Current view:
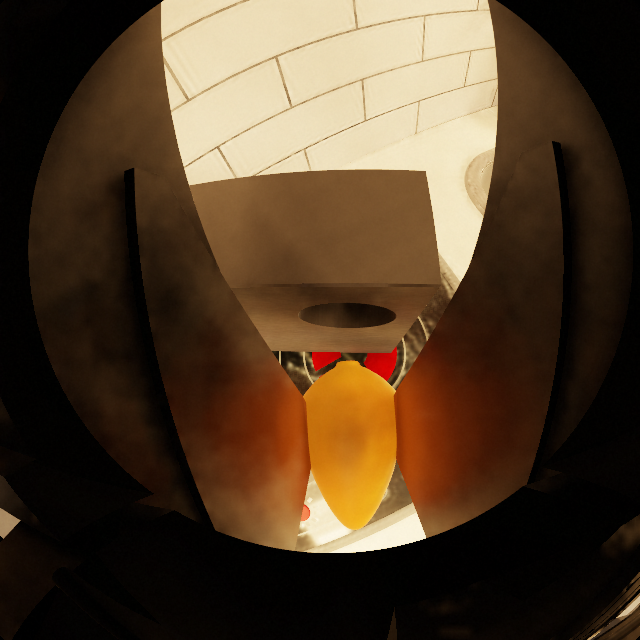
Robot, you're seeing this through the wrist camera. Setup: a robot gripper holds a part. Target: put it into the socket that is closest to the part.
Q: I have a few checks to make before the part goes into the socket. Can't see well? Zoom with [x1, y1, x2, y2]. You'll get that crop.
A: [140, 240, 480, 580]
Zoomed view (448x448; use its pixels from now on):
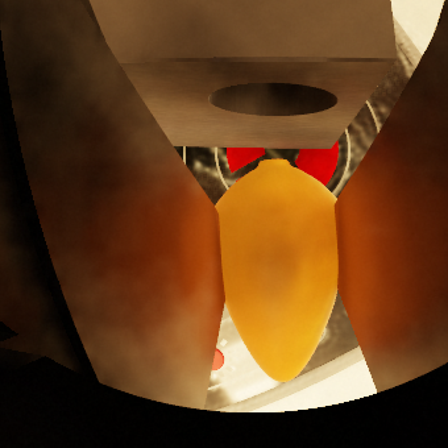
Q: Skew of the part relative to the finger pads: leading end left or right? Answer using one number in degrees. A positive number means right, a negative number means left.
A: 0
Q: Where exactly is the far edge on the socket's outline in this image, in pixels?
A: (272, 116)
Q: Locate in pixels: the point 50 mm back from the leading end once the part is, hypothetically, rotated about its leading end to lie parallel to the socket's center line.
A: (265, 356)
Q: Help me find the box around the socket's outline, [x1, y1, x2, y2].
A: [208, 82, 337, 116]
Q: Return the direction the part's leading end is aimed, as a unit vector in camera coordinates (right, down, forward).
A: [-0.05, -0.97, 0.25]
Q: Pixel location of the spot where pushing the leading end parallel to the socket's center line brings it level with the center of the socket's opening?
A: (274, 103)
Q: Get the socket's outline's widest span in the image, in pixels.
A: 130 px
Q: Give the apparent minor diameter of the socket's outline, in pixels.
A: 33 px
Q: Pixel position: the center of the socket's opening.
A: (273, 101)
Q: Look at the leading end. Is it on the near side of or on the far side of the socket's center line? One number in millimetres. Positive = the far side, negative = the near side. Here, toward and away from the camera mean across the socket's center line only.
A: 1.8
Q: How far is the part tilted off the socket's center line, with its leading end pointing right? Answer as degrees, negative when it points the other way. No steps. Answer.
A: -5
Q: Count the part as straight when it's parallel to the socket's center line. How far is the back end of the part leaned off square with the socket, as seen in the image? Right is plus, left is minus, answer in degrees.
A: 5°
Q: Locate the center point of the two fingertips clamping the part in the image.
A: (273, 239)
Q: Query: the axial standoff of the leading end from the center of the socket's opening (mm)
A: 14.2 mm
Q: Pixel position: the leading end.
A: (273, 159)
